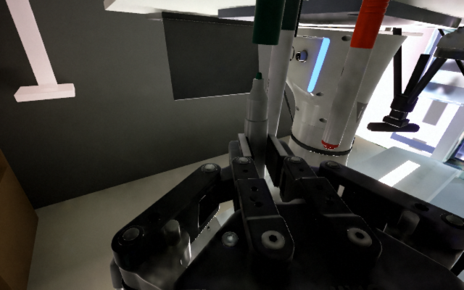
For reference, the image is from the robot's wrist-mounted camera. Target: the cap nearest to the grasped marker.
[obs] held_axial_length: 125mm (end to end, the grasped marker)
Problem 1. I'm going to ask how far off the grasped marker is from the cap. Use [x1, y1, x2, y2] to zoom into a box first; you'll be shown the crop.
[190, 20, 300, 130]
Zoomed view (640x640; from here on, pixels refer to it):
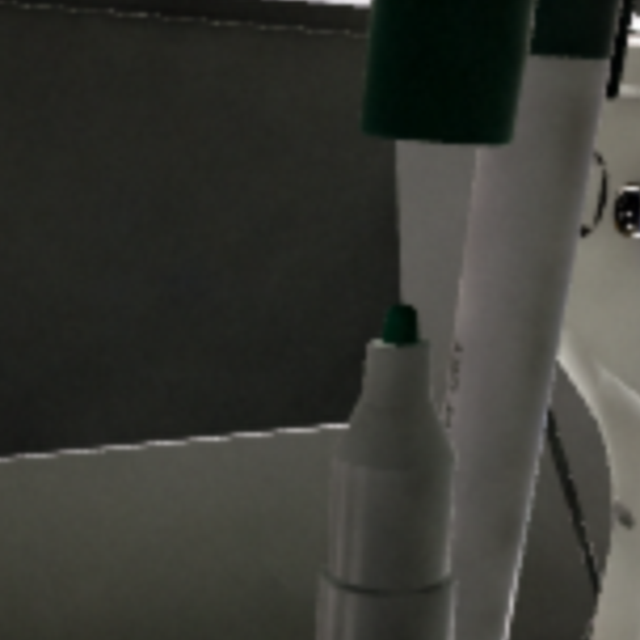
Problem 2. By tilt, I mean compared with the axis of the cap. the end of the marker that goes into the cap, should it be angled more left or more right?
right
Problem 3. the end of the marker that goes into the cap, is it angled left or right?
left
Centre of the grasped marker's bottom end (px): [402, 304]
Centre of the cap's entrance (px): [435, 138]
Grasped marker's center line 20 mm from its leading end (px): [393, 486]
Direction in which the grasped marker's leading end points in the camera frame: [-0.01, -0.89, -0.46]
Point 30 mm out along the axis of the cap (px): [402, 427]
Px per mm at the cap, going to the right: 9.7
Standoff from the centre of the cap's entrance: 16.0 mm
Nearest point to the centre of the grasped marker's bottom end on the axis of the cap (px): [417, 300]
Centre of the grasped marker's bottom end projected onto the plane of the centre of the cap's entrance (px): [420, 138]
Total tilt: 4°
